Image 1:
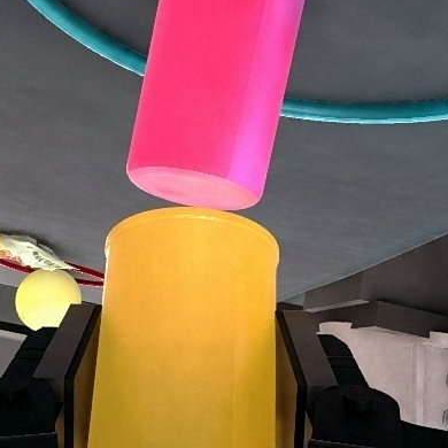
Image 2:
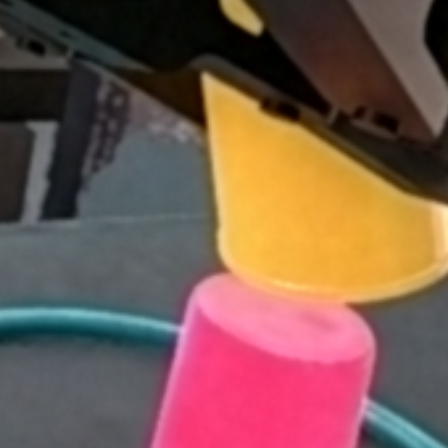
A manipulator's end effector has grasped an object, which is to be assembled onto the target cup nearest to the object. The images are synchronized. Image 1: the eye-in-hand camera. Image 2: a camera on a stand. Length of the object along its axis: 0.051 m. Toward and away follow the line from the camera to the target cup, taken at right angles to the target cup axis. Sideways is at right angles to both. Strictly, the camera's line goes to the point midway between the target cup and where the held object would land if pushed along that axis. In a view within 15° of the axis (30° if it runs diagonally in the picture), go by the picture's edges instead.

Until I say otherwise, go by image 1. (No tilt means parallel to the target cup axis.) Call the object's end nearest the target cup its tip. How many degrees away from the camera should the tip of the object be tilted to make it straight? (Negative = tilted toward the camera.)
-18°
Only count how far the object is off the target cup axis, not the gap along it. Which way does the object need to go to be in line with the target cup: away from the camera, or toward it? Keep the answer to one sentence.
It needs to go toward the camera.
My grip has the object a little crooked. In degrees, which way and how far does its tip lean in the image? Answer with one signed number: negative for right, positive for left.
7°
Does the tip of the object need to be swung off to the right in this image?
Yes.
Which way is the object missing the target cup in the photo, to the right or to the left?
It's missing it to the right.
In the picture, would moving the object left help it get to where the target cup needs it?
Yes
